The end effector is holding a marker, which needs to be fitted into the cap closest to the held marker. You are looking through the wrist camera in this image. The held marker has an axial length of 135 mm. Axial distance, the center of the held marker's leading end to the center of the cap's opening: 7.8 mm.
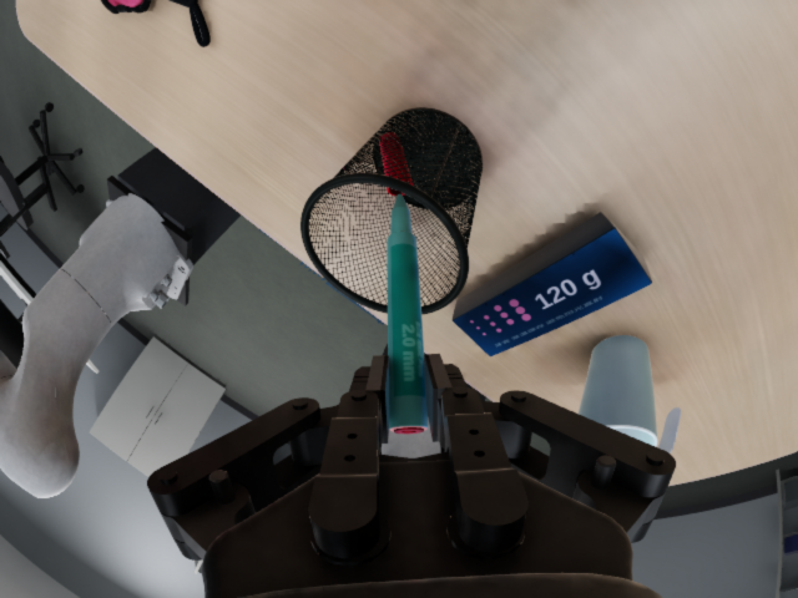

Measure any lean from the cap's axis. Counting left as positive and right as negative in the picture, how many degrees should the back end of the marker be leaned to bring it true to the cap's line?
-7°

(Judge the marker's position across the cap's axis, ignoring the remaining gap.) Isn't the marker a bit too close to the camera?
Yes

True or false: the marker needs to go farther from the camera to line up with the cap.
True

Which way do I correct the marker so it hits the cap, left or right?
right

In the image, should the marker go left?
No

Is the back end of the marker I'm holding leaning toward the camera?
Yes.
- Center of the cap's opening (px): (400, 188)
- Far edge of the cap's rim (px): (401, 194)
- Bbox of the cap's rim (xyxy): [389, 181, 411, 195]
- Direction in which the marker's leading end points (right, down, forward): [-0.03, -0.86, 0.50]
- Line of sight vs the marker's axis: 43 deg
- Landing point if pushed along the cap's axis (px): (397, 185)
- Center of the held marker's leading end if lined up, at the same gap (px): (402, 198)
